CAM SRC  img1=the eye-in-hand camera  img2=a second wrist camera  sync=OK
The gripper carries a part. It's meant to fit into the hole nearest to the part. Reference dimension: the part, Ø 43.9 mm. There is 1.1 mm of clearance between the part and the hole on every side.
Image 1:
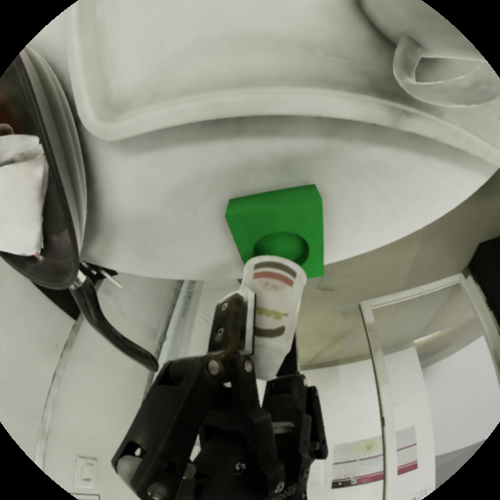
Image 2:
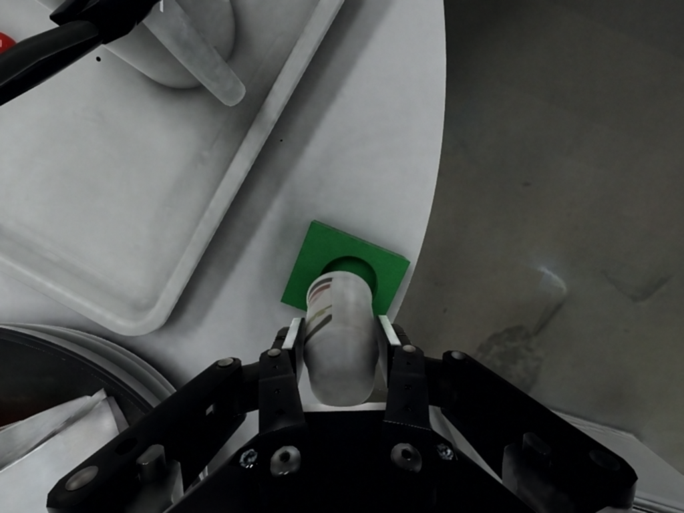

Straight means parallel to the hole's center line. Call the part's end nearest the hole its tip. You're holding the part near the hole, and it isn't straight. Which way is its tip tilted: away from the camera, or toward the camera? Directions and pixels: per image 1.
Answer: toward
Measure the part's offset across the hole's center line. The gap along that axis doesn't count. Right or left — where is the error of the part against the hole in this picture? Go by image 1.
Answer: Left
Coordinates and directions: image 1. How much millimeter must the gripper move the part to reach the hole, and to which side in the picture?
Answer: 5 mm to the right
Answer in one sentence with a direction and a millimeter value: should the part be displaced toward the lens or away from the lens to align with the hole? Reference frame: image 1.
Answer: It should be displaced 5 mm away from the lens.
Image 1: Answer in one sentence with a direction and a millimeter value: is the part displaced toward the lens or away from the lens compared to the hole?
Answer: It is displaced 5 mm toward the lens.
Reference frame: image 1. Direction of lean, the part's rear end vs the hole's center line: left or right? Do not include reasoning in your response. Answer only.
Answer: left
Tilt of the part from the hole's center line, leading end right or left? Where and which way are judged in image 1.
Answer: right
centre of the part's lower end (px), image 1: (275, 273)
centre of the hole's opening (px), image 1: (280, 254)
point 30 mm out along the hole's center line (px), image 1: (282, 284)
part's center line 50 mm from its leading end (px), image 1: (258, 343)
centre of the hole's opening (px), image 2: (348, 285)
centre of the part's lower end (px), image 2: (339, 298)
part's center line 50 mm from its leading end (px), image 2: (341, 355)
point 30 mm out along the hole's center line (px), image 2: (349, 298)
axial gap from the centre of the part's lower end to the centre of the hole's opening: 24 mm
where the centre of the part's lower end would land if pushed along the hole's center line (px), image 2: (339, 287)
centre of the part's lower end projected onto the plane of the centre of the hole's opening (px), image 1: (274, 249)
